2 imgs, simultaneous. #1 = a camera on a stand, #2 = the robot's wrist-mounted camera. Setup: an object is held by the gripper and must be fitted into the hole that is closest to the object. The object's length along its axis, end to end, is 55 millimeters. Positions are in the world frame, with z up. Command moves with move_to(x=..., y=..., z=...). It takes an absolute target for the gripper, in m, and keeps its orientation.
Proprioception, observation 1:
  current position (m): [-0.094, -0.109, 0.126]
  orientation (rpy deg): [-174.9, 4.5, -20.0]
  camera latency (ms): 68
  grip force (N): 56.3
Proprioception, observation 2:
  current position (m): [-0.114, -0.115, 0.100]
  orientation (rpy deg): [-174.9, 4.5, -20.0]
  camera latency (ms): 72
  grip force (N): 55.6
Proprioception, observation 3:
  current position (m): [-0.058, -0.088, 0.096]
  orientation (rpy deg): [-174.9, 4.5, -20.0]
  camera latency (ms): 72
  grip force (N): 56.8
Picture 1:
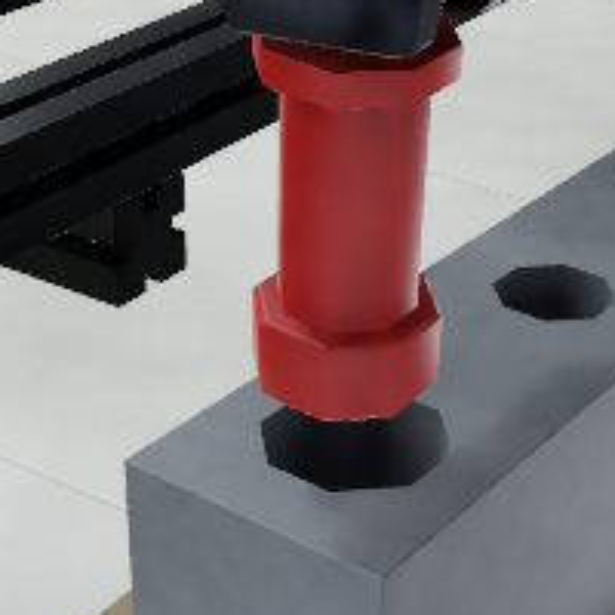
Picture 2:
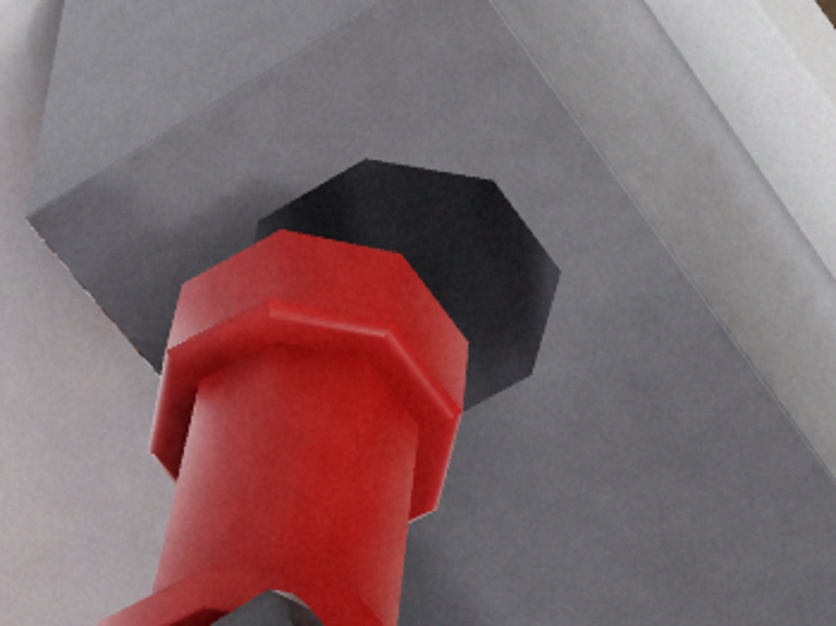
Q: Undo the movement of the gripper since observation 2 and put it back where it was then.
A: move_to(x=-0.114, y=-0.115, z=0.100)
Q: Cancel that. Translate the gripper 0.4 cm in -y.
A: move_to(x=-0.058, y=-0.092, z=0.096)
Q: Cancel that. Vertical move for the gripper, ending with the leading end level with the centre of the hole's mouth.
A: move_to(x=-0.058, y=-0.088, z=0.084)
